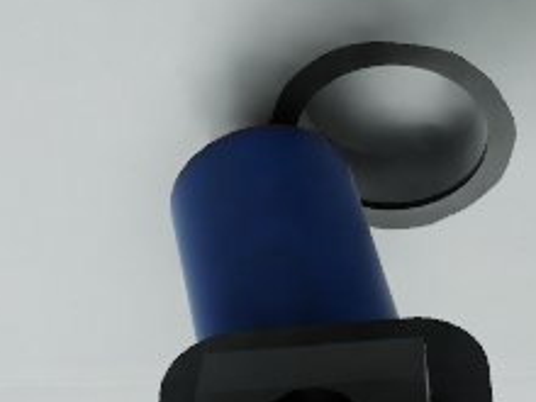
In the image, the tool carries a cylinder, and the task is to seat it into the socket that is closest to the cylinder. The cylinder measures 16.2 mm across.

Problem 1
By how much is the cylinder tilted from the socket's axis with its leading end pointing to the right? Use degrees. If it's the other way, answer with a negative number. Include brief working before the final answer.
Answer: Leading end at [260, 193]
10 mm back along its center line: [281, 270]
If it were straight, that would be at [253, 275]
The difference has a component of 27.4 px to the right
At about 11.95 px/mm, that's 27.4 / 11.95 = 2.3 mm
Its tail end leans asin(2.3 / 10) = 13° that way, so its leading end points to the left
So: -13

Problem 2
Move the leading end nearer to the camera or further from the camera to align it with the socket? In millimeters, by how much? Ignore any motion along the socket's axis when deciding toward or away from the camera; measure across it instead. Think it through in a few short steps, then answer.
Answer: Leading end at [260, 193], socket at [391, 140]
Gap along the axis ≈ 5.7 mm
Pushed straight in, it lands at [264, 150]
Its miss has a component of 15.5 px further from the camera
Scale that way ≈ 8.36 px/mm
Offset = 15.5 / 8.36 = 1.9 mm
So: Nearer, 1.9 mm

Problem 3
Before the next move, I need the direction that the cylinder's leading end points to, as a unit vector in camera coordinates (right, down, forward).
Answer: [-0.15, -0.66, 0.73]
